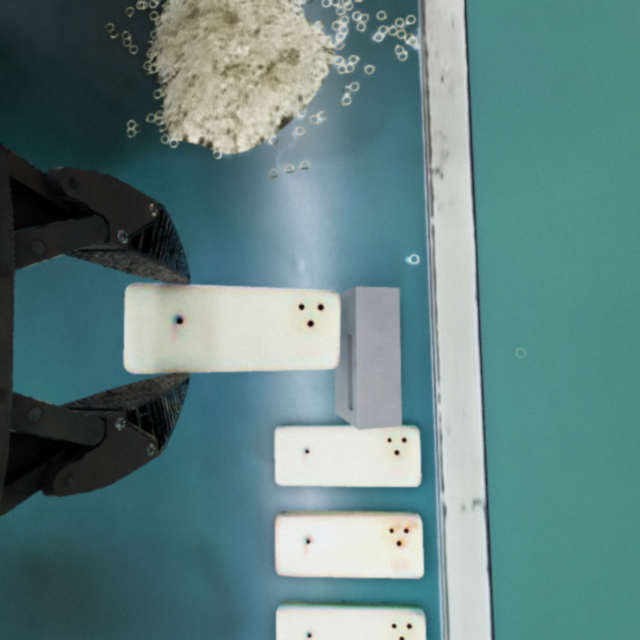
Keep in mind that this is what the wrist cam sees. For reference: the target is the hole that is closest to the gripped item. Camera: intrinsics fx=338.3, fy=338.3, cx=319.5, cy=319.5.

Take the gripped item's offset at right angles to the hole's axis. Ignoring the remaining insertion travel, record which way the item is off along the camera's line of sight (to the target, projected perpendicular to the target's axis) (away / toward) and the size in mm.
Toward, 10.9 mm

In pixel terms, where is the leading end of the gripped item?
(339, 329)

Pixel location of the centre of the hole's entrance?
(350, 371)

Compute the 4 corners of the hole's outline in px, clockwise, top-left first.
(347, 334), (351, 334), (352, 411), (348, 408)

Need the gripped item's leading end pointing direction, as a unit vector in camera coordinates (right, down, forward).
[0.97, 0.02, 0.26]

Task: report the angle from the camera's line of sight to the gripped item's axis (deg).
72°

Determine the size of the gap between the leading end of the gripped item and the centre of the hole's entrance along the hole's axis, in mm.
10.6 mm

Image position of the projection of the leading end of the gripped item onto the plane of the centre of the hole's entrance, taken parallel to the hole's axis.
(354, 329)

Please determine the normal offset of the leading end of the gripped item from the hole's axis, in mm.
29.7 mm
